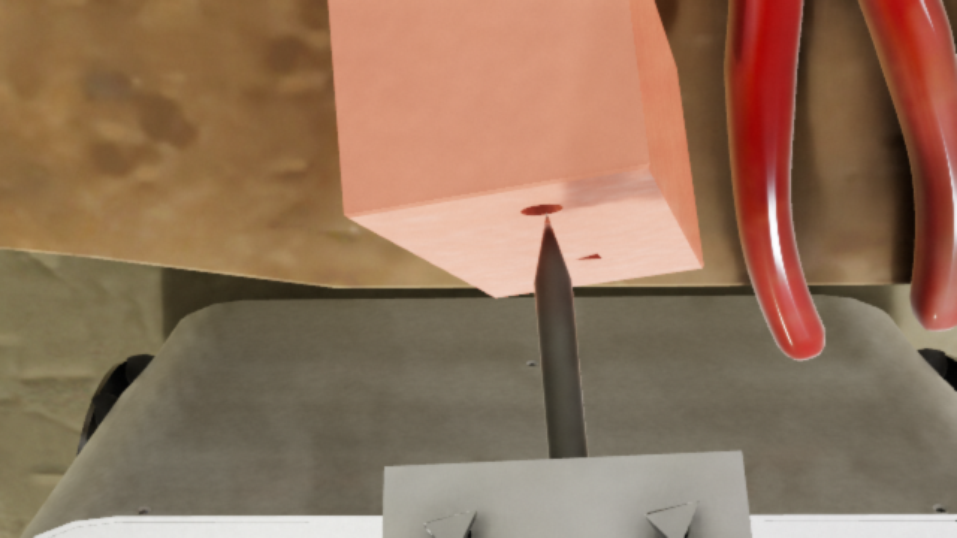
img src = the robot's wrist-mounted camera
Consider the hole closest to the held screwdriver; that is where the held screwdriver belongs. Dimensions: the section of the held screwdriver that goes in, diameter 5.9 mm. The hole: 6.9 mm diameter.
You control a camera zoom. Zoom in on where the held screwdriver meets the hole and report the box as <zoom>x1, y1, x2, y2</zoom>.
<zoom>440, 160, 670, 390</zoom>
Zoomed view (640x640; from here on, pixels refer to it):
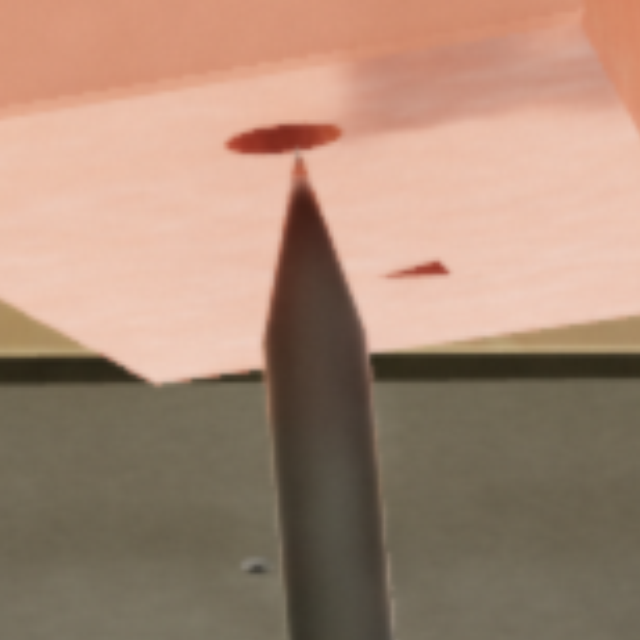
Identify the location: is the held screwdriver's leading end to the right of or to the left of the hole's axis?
Right
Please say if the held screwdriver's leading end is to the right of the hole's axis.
Yes
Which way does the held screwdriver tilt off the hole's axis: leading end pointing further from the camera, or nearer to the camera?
Further
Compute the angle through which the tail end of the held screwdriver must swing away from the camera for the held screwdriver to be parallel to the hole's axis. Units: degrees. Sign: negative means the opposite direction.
+9
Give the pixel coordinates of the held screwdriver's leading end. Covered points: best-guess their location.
(297, 145)
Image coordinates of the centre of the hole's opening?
(284, 139)
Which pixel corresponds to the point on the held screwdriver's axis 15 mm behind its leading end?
(320, 388)
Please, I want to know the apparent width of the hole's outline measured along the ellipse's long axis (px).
118
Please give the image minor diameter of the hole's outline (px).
28
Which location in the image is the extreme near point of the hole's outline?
(282, 124)
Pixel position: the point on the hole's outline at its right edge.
(344, 132)
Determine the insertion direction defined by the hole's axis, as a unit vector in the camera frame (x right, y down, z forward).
[-0.09, -0.98, 0.20]
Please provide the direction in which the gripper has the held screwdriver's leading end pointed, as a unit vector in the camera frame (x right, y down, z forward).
[-0.07, -0.93, 0.35]
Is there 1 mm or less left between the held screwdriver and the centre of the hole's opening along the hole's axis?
Yes
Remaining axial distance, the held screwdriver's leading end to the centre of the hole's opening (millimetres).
0.4 mm
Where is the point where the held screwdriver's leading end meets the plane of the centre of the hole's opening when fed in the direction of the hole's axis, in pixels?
(296, 139)
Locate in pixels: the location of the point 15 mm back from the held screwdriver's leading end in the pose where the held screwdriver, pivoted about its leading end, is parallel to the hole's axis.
(325, 398)
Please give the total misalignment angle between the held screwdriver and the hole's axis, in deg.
9
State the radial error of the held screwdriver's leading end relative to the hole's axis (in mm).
0.8
